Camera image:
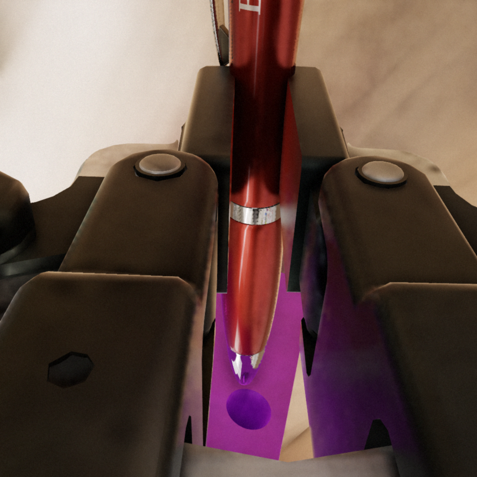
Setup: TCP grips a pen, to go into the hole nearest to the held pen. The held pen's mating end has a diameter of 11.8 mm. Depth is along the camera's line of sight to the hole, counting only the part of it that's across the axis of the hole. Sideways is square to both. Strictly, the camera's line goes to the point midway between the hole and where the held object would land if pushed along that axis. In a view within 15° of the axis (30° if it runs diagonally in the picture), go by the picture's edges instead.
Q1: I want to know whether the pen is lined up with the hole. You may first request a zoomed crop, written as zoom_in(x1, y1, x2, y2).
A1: zoom_in(150, 220, 360, 430)
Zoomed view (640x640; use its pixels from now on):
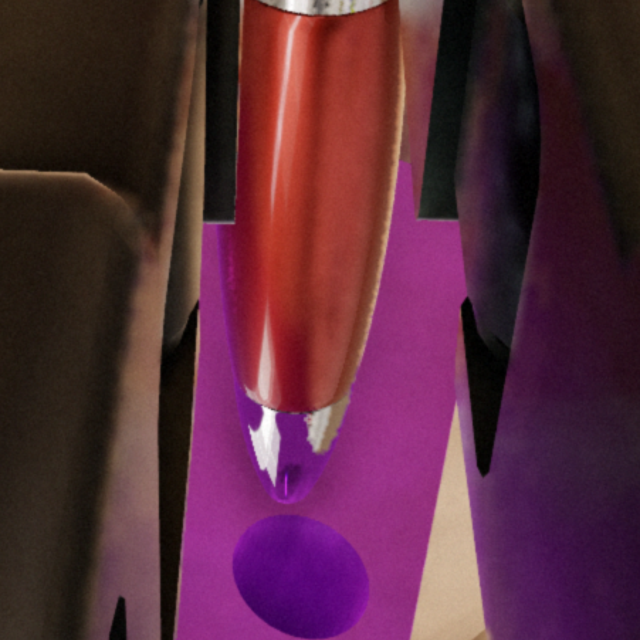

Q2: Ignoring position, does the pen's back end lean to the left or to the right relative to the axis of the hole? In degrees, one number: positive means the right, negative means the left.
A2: -13

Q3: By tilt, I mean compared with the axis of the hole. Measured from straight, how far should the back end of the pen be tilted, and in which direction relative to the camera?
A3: 5°, away from the camera

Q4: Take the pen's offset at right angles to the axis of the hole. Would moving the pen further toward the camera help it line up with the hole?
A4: Yes

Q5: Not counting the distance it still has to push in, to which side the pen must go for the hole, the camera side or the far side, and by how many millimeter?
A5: To the camera side, 1.7 mm.

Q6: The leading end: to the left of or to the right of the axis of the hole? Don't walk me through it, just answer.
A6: left
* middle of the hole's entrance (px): x=301, y=574
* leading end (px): x=287, y=487
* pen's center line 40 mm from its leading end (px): x=312, y=120
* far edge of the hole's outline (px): x=324, y=524
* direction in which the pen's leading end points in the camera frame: [-0.04, 0.80, 0.59]
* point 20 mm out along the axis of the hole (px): x=375, y=425
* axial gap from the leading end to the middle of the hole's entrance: 7.0 mm
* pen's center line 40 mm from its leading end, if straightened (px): x=448, y=137
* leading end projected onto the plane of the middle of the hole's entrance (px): x=264, y=537
